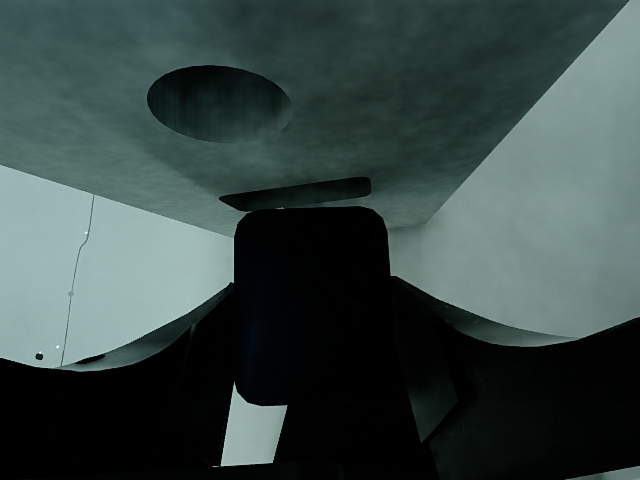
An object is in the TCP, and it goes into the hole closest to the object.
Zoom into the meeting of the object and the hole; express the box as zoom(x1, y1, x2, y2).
zoom(110, 110, 480, 480)
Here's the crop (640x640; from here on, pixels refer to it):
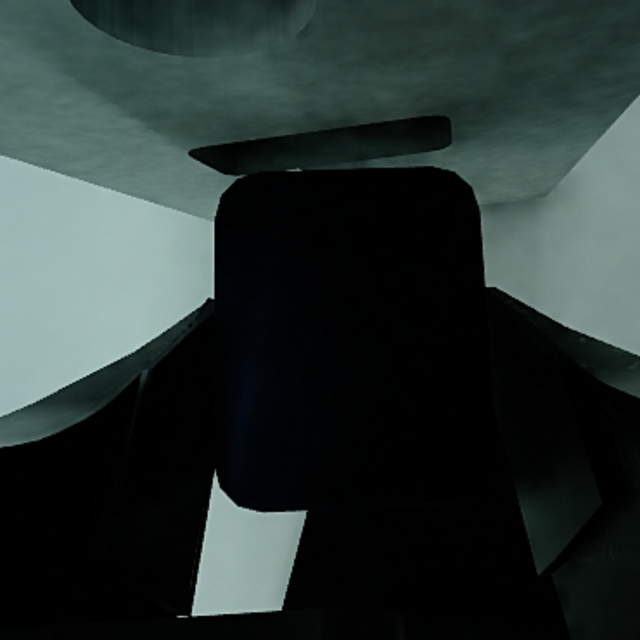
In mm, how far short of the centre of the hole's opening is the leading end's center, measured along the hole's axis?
7.6 mm
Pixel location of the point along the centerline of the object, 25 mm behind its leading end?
(350, 270)
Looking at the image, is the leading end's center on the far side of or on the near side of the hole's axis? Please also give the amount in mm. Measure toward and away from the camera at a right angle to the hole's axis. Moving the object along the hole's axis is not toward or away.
2.3 mm to the far side
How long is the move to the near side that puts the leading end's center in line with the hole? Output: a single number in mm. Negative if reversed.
2.3
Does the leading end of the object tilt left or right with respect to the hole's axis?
right
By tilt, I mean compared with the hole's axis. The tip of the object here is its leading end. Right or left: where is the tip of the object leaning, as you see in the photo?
right
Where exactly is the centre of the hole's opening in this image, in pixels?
(324, 149)
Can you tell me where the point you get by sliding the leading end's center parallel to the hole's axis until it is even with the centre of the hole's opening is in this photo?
(344, 150)
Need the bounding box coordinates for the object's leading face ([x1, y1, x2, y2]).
[237, 161, 454, 191]
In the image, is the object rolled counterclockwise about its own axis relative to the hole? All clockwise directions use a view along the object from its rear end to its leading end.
no
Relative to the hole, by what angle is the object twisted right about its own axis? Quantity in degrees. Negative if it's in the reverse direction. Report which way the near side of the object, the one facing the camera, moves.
10
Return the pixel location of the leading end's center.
(347, 178)
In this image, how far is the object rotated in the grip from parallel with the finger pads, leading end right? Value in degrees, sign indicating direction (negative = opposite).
1
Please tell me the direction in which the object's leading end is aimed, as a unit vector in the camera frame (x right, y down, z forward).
[-0.04, -0.99, 0.16]
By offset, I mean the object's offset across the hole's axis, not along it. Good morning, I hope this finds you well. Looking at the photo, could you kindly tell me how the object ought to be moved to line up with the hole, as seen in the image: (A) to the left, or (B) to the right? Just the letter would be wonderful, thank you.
A
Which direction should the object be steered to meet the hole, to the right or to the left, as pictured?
It should be steered to the left.
